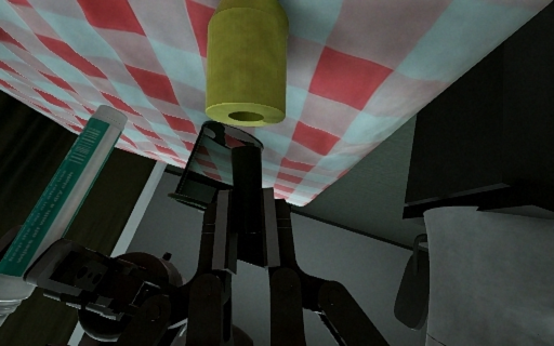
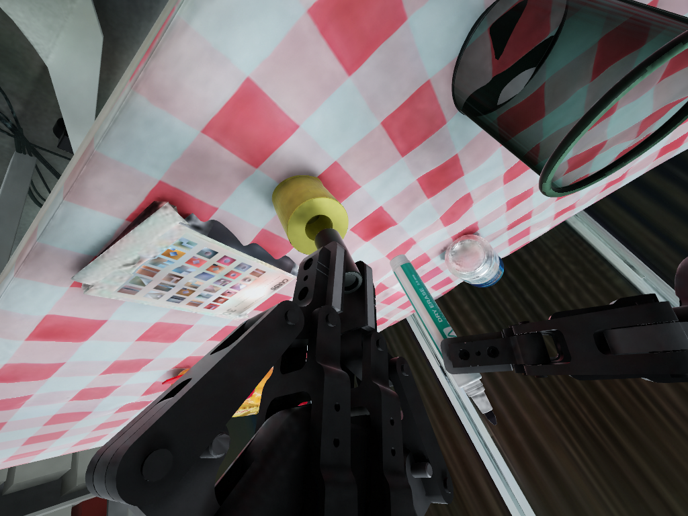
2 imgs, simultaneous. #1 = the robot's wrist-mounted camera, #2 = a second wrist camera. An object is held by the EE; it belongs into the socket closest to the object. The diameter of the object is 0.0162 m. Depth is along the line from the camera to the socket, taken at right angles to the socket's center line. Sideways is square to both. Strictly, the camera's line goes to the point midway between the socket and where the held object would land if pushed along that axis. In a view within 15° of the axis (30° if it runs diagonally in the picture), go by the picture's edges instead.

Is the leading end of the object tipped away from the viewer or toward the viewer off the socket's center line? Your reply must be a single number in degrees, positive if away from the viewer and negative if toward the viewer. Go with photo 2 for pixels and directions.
3.1
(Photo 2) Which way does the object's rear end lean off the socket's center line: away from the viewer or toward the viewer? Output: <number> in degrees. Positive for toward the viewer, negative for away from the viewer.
3.1
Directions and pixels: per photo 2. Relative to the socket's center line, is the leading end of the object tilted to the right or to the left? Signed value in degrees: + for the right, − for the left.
4.3
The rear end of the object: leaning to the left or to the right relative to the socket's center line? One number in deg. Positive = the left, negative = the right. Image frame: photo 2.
4.3
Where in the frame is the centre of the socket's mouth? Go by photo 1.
(246, 116)
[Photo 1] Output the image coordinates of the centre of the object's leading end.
(246, 148)
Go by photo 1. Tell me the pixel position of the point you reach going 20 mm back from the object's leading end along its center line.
(247, 186)
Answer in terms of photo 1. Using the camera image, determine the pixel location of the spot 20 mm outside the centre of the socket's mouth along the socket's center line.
(245, 154)
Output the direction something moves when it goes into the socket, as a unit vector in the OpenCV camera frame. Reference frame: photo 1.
[0.02, -1.00, 0.03]
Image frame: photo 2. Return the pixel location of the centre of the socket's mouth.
(319, 228)
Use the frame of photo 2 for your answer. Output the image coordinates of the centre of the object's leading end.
(327, 240)
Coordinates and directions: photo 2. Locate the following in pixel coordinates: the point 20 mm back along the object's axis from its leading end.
(336, 257)
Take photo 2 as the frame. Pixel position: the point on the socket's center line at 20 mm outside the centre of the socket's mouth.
(329, 242)
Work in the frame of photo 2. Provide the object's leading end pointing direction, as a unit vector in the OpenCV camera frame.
[-0.29, -0.53, 0.80]
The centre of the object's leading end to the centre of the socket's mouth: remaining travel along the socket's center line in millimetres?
17 mm
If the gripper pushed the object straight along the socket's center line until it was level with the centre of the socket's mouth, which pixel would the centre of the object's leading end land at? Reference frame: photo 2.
(319, 227)
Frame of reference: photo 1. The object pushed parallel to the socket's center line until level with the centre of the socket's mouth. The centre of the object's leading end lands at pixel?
(247, 117)
